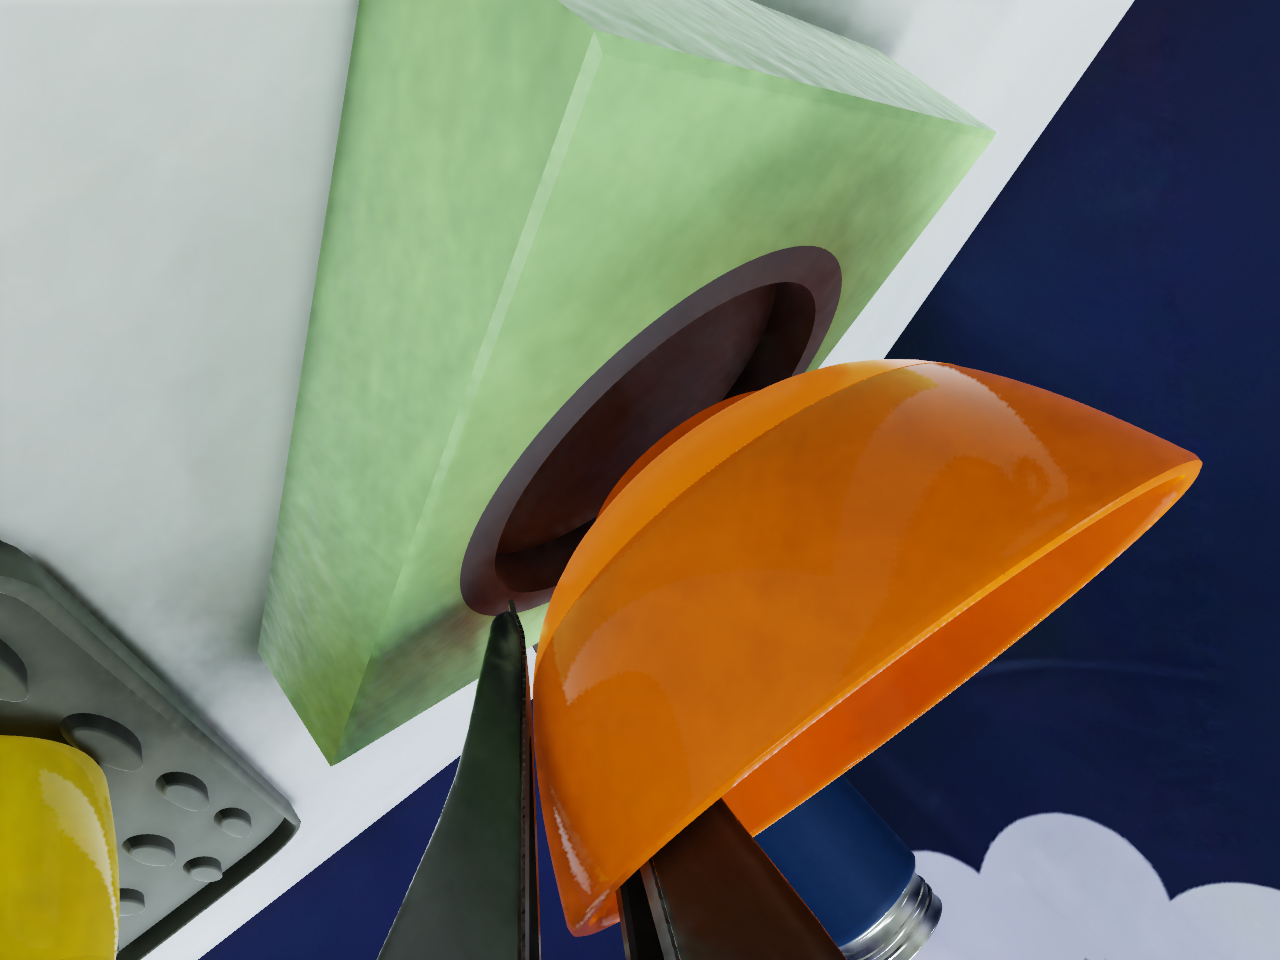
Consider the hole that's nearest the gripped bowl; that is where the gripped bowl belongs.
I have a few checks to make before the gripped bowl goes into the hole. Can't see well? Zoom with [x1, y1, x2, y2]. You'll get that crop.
[400, 110, 1170, 880]
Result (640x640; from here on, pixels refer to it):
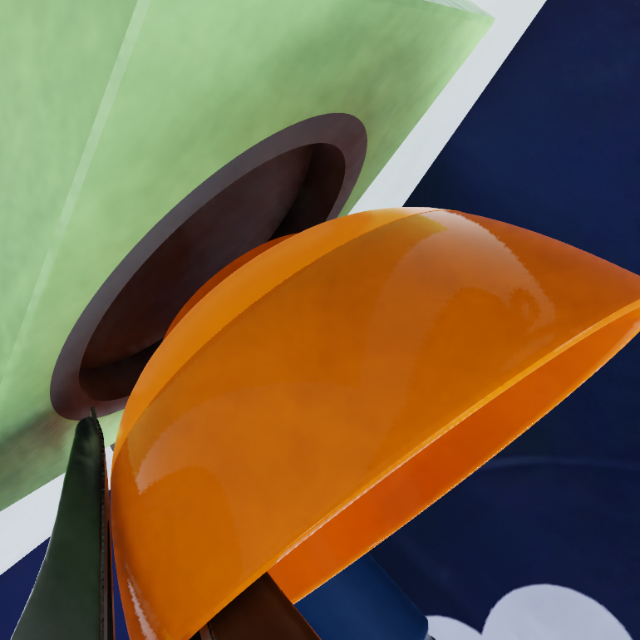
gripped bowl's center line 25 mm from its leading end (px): [314, 393]
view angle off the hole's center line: 72°
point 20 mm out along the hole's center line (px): [277, 343]
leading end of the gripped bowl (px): [251, 315]
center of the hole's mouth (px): [220, 284]
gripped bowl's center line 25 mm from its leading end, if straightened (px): [324, 390]
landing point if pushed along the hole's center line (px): [225, 287]
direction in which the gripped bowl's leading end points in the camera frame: [-0.52, -0.70, 0.49]
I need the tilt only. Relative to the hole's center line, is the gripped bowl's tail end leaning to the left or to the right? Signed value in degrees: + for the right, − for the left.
-5
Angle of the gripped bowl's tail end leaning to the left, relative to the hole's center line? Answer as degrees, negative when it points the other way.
5
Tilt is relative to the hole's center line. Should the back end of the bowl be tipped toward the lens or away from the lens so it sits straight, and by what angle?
Away from the lens, 12°
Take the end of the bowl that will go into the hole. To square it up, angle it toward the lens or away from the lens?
Toward the lens
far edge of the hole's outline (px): [248, 313]
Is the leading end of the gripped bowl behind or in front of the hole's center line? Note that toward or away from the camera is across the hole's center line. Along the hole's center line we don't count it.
behind
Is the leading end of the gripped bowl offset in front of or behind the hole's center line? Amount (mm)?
4.1 mm behind
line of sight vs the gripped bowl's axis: 64°
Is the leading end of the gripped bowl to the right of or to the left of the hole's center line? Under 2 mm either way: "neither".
neither
